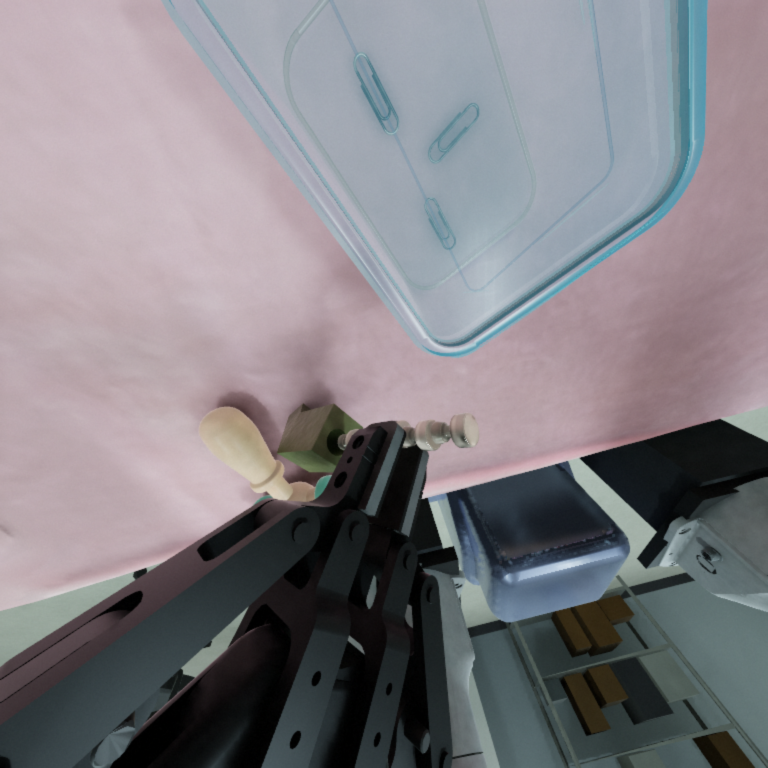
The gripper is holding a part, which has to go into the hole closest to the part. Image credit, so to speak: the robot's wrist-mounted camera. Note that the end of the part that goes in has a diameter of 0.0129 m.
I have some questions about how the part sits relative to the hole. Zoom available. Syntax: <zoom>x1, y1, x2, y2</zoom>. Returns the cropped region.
<zoom>290, 380, 390, 480</zoom>
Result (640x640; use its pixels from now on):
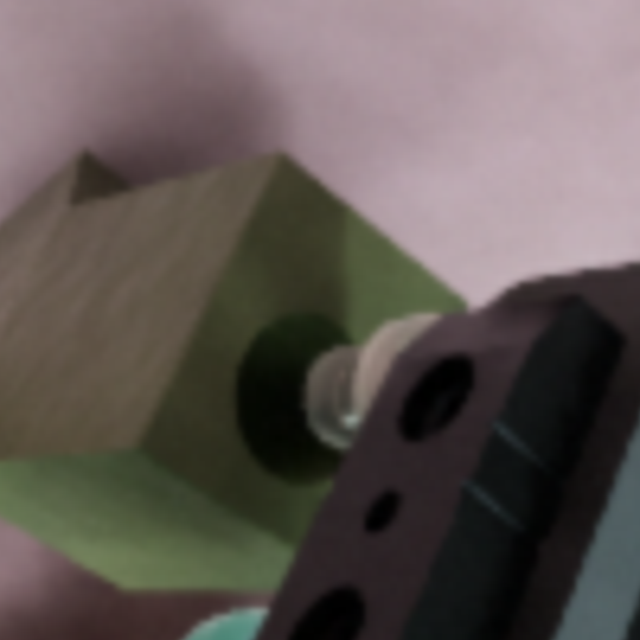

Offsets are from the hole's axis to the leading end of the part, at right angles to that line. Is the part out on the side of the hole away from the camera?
Yes

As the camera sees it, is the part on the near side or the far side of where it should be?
the far side
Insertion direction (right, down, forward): [-0.74, 0.22, 0.63]
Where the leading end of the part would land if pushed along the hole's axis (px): (321, 400)
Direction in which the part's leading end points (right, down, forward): [-0.70, 0.21, 0.68]
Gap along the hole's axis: 2.5 mm
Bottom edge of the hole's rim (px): (311, 485)
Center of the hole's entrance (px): (305, 397)
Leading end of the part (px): (338, 398)
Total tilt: 4°
